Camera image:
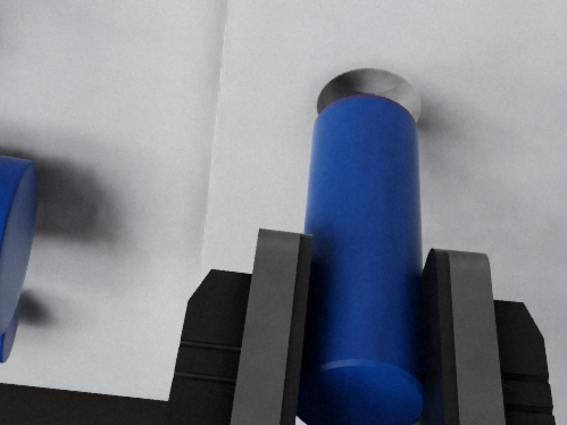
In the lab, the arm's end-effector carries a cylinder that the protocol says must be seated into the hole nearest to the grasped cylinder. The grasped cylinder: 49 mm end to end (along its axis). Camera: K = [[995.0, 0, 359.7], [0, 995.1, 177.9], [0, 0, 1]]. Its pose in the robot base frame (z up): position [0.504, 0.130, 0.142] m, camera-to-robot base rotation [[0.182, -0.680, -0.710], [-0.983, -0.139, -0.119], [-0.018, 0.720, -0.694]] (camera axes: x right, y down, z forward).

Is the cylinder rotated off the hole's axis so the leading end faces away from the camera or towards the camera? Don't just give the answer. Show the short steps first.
Leading end at [365, 133]
30 mm back along its center line: [361, 282]
If it were straight, that would be at [362, 289]
The difference has a component of 7.2 px towards the camera
At about 4.67 px/mm, that's 7.2 / 4.67 = 1.5 mm
Its rear end leans asin(1.5 / 30) = 3° that way, so its leading end points away from the camera
=> away
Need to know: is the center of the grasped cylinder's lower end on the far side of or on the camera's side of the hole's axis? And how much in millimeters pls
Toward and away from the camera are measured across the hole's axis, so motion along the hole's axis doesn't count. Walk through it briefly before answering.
Leading end at [365, 133], hole at [368, 108]
Gap along the axis ≈ 10.6 mm
Pushed straight in, it lands at [366, 88]
Its miss has a component of 20.6 px towards the camera
Scale that way ≈ 4.63 px/mm
Offset = 20.6 / 4.63 = 4.4 mm
=> 4.4 mm to the camera's side
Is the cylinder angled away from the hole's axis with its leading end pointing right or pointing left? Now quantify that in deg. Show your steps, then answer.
Leading end at [365, 133]
30 mm back along its center line: [361, 282]
If it were straight, that would be at [362, 289]
The difference has a component of 0.8 px left
At about 7.58 px/mm, that's 0.8 / 7.58 = 0.1 mm
Its rear end leans asin(0.1 / 30) = 0° that way
=> 0 deg
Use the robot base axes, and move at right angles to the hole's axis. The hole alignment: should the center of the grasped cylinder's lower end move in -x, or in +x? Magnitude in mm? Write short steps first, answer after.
Move right ≈ 0.5 mm, along [0.17, -0.98, 0.00]
Move away from the camera ≈ 4.4 mm, along [-0.98, -0.17, 0.00]
x: 0.5 × 0.17 + 4.4 × -0.98 = -4.2 mm
=> 4.2 mm -x
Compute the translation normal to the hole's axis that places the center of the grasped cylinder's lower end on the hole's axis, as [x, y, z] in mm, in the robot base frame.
[-4.3, -1.2, 0.0]
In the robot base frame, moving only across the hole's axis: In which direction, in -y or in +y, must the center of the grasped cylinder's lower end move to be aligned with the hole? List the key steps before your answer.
Move right ≈ 0.5 mm, along [0.17, -0.98, 0.00]
Move away from the camera ≈ 4.4 mm, along [-0.98, -0.17, 0.00]
y: 0.5 × -0.98 + 4.4 × -0.17 = -1.2 mm
=> -y
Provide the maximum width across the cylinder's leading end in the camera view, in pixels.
106
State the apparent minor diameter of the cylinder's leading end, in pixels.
80
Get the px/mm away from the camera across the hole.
4.5
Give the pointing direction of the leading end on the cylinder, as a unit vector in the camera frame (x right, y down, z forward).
[0.02, -0.68, 0.73]
